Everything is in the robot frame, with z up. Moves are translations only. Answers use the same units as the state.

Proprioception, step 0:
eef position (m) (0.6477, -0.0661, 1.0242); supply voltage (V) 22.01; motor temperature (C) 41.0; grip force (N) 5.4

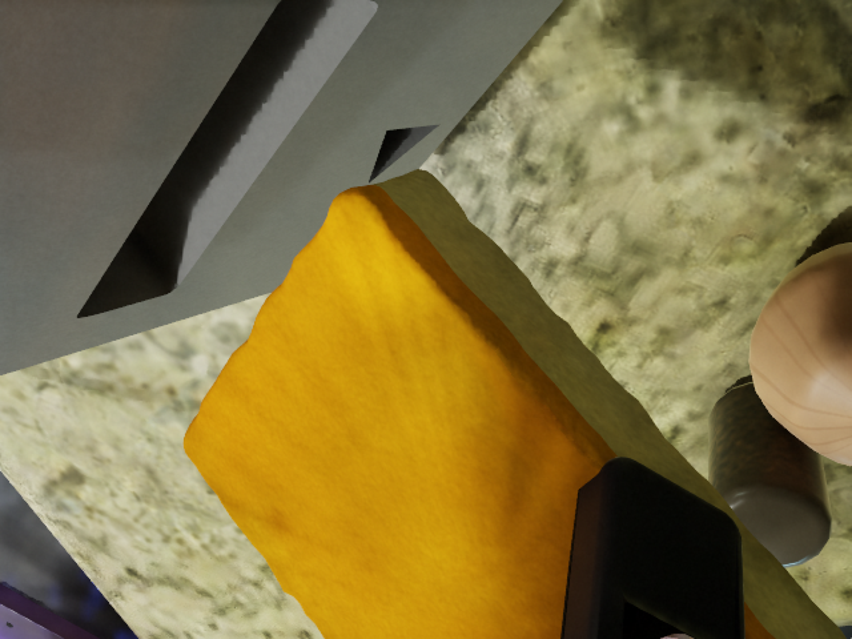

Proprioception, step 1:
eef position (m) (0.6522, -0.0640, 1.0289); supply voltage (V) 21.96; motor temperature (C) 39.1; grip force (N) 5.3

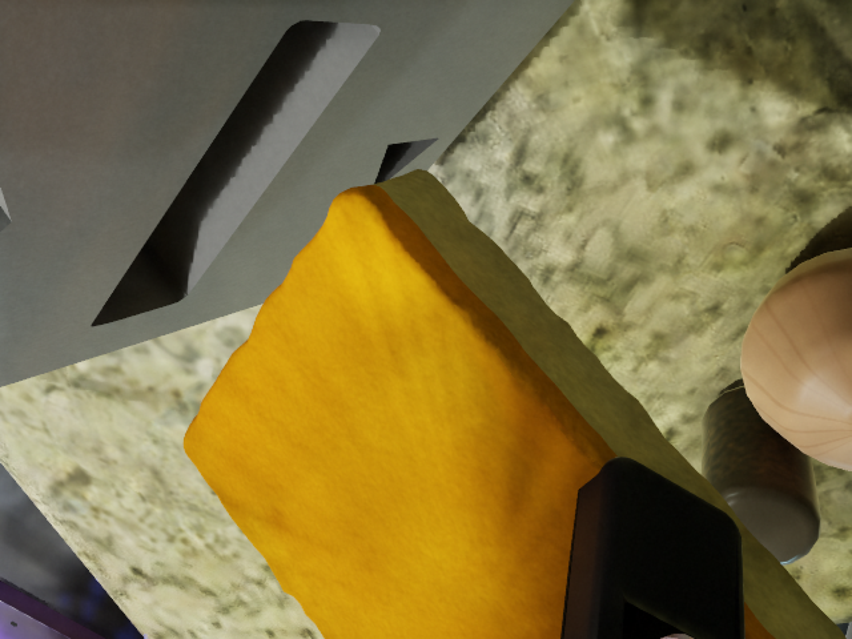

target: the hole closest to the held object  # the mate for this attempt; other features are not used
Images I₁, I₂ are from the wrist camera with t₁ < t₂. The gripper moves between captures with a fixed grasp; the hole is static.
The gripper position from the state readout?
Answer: (0.6522, -0.0640, 1.0289)
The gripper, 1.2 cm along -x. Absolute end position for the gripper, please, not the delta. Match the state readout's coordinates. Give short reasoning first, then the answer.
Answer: Now at (0.6522, -0.0640, 1.0289)
Move by (-0.0120, 0.0000, 0.0000)
x: 0.6522 - 0.0120 = 0.6402
y: -0.0640 + 0.0000 = -0.0640
z: 1.0289 + 0.0000 = 1.0289
Answer: (0.6402, -0.0640, 1.0289)
